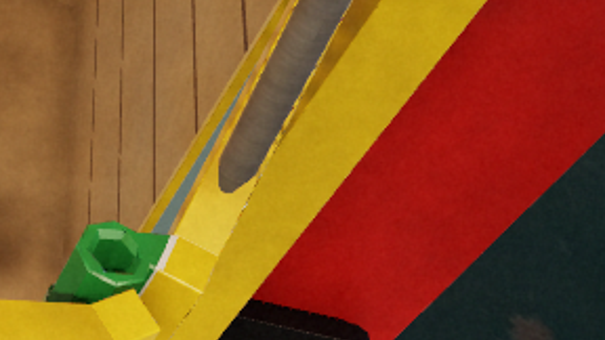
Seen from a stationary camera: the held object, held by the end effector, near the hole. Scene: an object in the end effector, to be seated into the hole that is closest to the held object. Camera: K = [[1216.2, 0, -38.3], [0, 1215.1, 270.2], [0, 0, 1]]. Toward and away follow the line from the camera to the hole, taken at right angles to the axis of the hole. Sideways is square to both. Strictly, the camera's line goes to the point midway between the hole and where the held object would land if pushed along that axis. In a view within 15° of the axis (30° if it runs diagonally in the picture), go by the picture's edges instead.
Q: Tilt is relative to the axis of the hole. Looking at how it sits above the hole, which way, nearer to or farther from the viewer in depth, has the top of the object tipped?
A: Toward the viewer

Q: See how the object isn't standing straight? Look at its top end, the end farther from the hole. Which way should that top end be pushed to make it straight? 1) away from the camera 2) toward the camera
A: 1

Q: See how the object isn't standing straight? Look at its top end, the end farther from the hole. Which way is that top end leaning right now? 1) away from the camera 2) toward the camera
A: 2

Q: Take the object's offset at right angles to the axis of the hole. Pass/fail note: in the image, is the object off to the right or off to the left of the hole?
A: Off to the right

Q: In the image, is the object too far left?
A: No

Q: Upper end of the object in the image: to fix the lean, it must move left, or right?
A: right

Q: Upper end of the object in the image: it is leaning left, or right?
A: left
